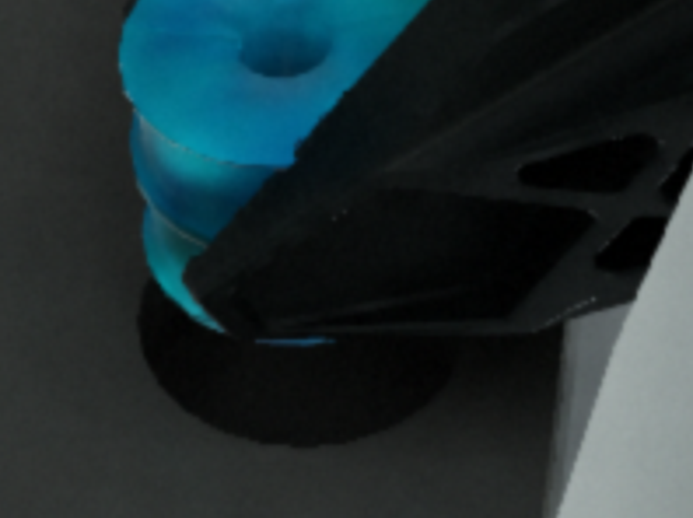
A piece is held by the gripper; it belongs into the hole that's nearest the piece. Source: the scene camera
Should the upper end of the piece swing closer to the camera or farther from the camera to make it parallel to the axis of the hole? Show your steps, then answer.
If it were straight, the piece would be seen about 41° from end-on
It's seen about 44° from end-on
Its upper end leans 44 - 41 = 3° farther from the camera, so its bottom points closer to the camera
Answer: closer
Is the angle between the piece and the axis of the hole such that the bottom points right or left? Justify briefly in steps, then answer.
Bottom at [304, 226]
10 mm back along its center line: [291, 115]
If it were straight, that would be at [304, 120]
The difference has a component of 12.2 px left
At about 15.97 px/mm, that's 12.2 / 15.97 = 0.8 mm
Its upper end leans asin(0.8 / 10) = 5° that way, so its bottom points right
Answer: right
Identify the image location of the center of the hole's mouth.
[302, 320]
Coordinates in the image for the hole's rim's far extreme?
[302, 196]
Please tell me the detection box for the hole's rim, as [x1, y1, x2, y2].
[137, 196, 468, 447]
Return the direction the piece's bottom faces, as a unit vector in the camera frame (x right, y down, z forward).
[0.08, 0.71, 0.70]
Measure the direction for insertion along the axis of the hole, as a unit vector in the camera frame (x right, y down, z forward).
[0.00, 0.68, 0.73]
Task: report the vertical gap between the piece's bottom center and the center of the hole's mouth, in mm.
9.2 mm
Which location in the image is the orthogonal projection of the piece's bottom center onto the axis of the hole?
[302, 225]
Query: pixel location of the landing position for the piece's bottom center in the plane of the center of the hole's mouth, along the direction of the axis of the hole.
[304, 321]
